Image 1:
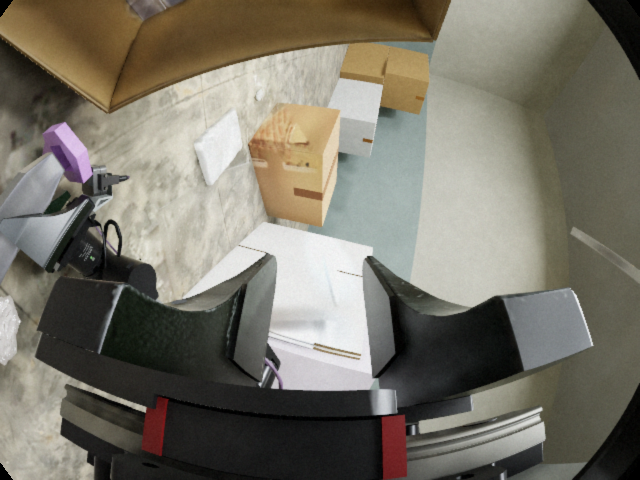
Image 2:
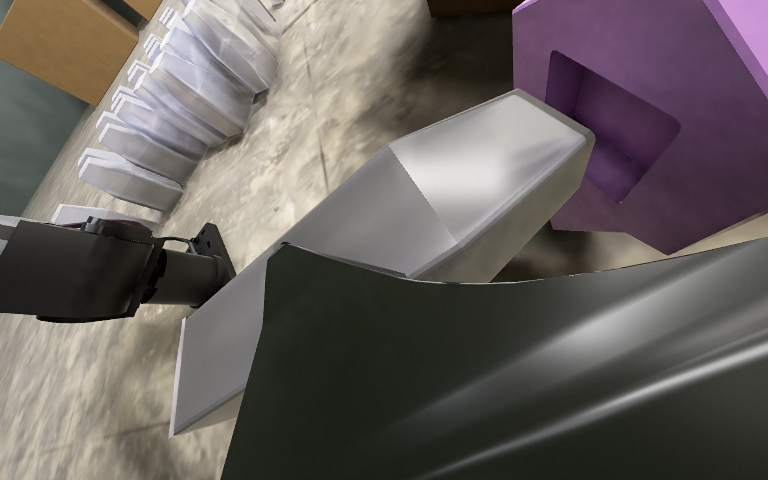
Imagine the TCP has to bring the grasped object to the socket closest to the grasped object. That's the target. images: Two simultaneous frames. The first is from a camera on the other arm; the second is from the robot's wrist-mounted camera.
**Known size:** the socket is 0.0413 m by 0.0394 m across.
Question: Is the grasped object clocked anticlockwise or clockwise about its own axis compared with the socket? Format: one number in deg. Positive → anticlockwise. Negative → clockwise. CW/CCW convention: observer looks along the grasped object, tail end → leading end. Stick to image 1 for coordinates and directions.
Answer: 2
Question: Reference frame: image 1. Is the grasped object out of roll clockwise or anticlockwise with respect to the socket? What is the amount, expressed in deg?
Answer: 2° anticlockwise
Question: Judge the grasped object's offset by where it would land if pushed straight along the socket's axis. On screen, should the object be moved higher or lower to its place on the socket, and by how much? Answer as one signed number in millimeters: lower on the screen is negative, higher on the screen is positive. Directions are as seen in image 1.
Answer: -3.3 mm
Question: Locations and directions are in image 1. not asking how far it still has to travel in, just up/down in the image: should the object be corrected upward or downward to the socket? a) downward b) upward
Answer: a
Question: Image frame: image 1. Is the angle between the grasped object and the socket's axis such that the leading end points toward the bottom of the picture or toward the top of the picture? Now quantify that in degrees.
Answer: 4° up
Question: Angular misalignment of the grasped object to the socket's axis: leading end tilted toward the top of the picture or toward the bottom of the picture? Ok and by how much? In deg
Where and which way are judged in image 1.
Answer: 4° up
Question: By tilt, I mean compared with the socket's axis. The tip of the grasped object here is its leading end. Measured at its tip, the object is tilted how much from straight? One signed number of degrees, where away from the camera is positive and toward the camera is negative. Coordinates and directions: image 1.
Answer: -3°
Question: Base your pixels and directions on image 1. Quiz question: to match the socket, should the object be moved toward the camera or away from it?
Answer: Away from it
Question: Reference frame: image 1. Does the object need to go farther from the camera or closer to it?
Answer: Farther from the camera, by 3.1 mm.
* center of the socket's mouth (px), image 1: [61, 158]
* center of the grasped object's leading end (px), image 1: [55, 161]
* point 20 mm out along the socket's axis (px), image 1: [51, 169]
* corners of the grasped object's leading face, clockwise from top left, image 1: [46, 152], [52, 151], [65, 170], [58, 170]
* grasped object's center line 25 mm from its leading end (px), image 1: [42, 176]
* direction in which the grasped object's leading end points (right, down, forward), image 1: [0.28, -0.79, 0.54]
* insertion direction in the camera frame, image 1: [0.25, -0.76, 0.60]
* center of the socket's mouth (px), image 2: [587, 132]
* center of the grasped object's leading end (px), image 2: [548, 140]
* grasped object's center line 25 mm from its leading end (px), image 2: [482, 187]
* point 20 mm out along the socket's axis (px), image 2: [526, 169]
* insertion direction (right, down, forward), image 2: [0.82, -0.50, -0.29]
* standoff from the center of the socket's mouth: 9.9 mm
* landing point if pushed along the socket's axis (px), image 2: [579, 121]
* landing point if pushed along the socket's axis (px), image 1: [60, 156]
